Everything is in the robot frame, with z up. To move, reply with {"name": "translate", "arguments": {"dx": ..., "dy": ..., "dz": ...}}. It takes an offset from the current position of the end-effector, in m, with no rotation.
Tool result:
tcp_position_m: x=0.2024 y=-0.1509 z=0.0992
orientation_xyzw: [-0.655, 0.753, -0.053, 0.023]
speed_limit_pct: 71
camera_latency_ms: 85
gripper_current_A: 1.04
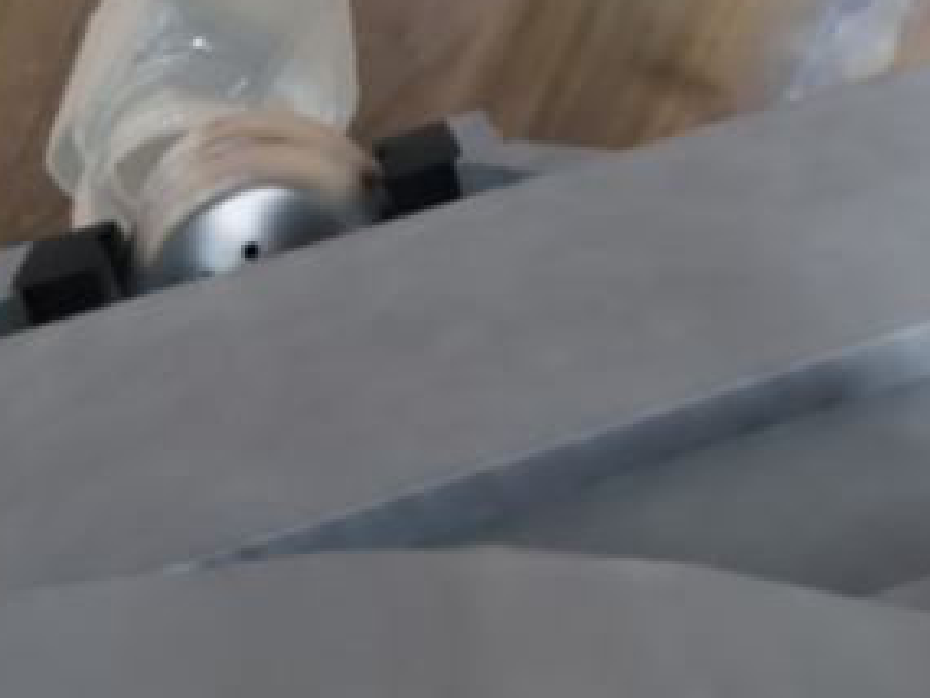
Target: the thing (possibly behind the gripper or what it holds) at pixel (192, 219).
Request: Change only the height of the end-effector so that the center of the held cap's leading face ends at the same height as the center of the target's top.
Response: {"name": "translate", "arguments": {"dx": 0.0000, "dy": 0.0000, "dz": -0.0050}}
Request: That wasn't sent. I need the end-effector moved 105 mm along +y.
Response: {"name": "translate", "arguments": {"dx": 0.0000, "dy": 0.1050, "dz": 0.0000}}
